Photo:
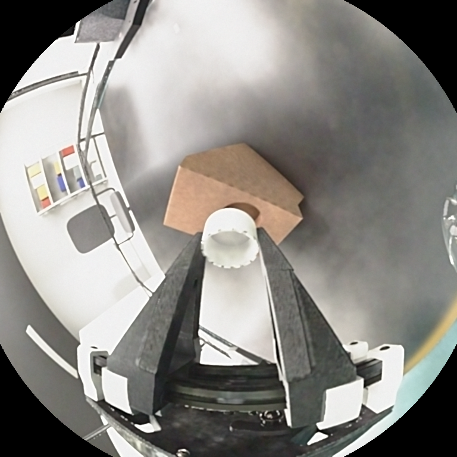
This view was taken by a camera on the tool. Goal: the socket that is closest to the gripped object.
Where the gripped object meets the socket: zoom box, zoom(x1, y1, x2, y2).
zoom(170, 160, 290, 280)
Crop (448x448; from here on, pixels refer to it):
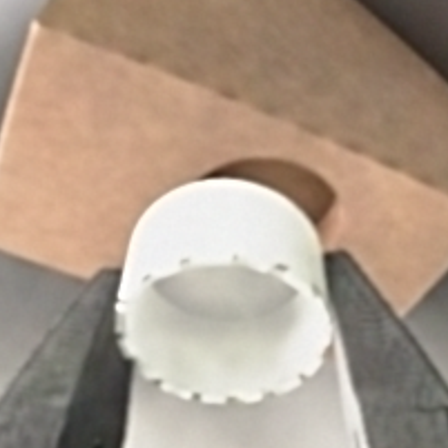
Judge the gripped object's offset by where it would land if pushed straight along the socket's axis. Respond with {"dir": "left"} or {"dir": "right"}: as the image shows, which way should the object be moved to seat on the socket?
{"dir": "right"}
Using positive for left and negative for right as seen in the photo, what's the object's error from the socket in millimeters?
+6 mm
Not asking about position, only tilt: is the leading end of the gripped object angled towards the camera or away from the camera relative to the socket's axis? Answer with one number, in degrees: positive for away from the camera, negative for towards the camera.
3.6
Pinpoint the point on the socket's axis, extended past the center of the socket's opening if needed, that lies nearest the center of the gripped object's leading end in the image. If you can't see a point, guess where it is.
[261, 297]
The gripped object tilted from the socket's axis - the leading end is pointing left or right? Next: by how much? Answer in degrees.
left, 0.7 degrees
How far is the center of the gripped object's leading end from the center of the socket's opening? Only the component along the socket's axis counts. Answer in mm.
19 mm
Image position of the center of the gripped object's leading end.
[227, 254]
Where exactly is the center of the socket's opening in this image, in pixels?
[262, 222]
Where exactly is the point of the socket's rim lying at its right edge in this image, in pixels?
[342, 225]
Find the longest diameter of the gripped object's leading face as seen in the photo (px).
184 px
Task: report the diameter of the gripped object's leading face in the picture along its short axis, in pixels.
140 px
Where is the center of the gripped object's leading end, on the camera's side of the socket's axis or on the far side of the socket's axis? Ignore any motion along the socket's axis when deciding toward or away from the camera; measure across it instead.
camera's side
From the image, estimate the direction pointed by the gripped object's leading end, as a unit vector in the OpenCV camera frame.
[0.04, -0.65, 0.76]
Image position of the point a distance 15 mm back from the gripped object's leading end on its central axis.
[223, 321]
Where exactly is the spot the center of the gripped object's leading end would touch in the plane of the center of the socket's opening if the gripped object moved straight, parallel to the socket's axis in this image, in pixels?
[231, 180]
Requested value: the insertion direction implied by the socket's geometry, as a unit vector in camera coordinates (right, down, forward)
[0.05, -0.69, 0.72]
